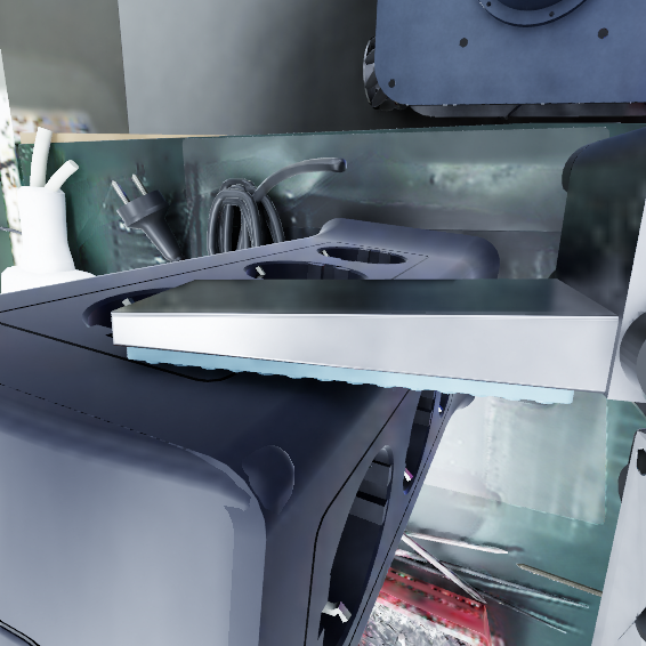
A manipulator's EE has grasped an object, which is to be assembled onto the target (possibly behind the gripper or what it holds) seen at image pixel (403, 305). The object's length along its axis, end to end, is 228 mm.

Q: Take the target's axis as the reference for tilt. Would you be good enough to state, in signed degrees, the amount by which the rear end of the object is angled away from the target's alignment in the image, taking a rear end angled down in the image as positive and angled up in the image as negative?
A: -3°
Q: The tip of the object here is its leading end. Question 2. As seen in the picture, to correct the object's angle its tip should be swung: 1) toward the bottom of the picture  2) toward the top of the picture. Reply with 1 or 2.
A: 2
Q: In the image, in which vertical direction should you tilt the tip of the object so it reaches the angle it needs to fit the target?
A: Up
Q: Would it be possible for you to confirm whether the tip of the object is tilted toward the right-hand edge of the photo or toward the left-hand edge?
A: It is tilted toward the left-hand edge.
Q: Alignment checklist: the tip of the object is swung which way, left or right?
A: left
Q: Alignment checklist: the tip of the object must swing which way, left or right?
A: right
